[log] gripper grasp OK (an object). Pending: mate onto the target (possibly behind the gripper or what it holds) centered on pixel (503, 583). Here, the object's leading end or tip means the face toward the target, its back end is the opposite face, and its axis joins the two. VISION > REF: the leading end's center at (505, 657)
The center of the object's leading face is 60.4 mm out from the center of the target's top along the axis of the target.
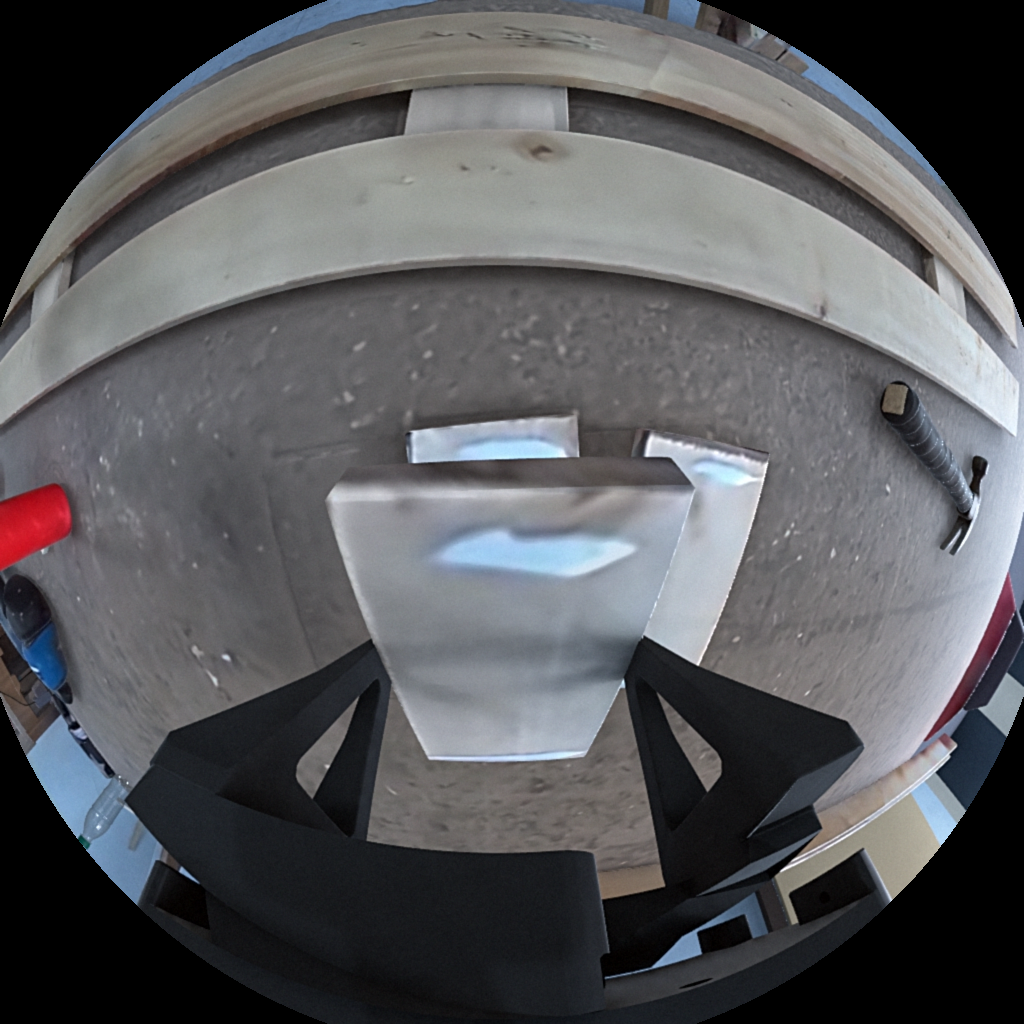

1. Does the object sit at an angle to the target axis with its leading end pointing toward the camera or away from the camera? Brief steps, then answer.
If it were straight, the object would be seen about 39° from end-on
It's seen about 56° from end-on
Its back end leans 56 - 39 = 17° away from the camera, so its leading end points toward the camera
=> Toward
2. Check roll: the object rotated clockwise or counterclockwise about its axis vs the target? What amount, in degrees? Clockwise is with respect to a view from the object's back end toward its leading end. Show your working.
Across its leading end, its midline runs from (397, 654) to (613, 652)
Matched to the target, that would run from (399, 659) to (615, 647)
So it's rolled about 5° clockwise
=> Clockwise, 5°
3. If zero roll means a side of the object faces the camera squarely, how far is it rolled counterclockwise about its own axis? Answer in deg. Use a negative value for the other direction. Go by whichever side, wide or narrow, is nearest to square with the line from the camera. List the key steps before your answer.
Across its leading end, its midline runs from (397, 654) to (613, 652)
Square to the camera, that would run from (397, 654) to (613, 651)
So it's rolled about 0°
=> 0
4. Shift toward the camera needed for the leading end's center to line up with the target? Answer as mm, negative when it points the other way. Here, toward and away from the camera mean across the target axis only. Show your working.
Leading end at (505, 657), target at (503, 583)
Gap along the axis ≈ 60.4 mm
Pushed straight on, it lands at (504, 578)
Its miss has a component of 4.3 px toward the camera
Scale that way ≈ 1.79 px/mm
Offset = 4.3 / 1.79 = 2.4 mm
=> -2.4
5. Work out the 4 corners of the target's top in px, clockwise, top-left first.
(399, 431), (578, 414), (581, 688), (450, 698)
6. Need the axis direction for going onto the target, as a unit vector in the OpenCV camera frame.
[-0.03, -0.30, 0.95]
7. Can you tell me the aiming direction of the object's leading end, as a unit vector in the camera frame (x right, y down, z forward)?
[-0.02, -0.56, 0.83]
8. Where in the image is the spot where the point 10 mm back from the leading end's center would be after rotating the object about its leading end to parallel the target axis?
(506, 675)
